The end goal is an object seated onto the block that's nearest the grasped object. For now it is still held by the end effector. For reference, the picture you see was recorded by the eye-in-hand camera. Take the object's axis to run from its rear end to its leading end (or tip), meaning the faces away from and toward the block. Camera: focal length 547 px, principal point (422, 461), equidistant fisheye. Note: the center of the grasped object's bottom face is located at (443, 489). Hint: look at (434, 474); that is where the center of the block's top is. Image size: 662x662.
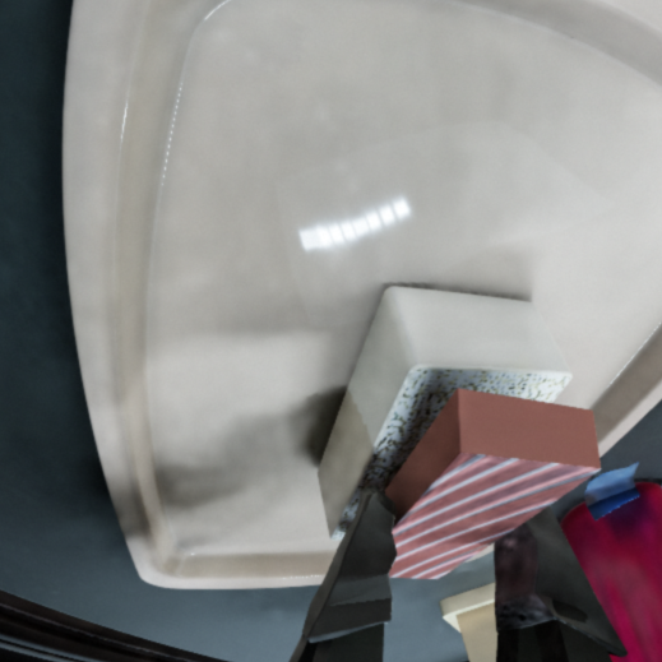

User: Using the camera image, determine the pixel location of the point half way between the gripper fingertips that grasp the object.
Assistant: (447, 493)
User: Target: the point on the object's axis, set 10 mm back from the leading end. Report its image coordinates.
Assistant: (445, 534)
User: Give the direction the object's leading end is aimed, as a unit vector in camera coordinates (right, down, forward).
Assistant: [-0.03, -0.91, 0.42]
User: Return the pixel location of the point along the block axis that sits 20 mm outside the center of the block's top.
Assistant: (459, 553)
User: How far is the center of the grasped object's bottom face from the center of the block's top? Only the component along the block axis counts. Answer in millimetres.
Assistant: 7.9 mm
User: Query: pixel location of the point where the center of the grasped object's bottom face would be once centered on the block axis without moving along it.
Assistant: (444, 504)
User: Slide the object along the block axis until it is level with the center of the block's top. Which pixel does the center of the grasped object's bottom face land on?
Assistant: (433, 458)
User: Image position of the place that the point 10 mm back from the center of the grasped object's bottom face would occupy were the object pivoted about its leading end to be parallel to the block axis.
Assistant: (456, 531)
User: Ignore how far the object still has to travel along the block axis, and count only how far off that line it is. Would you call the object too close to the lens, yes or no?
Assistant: Yes
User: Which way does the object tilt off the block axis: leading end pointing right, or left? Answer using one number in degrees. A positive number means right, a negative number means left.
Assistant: 13
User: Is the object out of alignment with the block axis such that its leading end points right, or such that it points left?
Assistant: Right
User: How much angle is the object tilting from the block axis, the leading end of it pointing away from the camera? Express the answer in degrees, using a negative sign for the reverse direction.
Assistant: -2
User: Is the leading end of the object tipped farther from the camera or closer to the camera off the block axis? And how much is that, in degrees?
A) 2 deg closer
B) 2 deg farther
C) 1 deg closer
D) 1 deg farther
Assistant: A
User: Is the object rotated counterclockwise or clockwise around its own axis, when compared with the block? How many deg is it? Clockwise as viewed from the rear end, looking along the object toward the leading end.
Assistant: Counterclockwise, 4 deg
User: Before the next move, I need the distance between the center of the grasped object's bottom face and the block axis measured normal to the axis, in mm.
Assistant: 7.8 mm
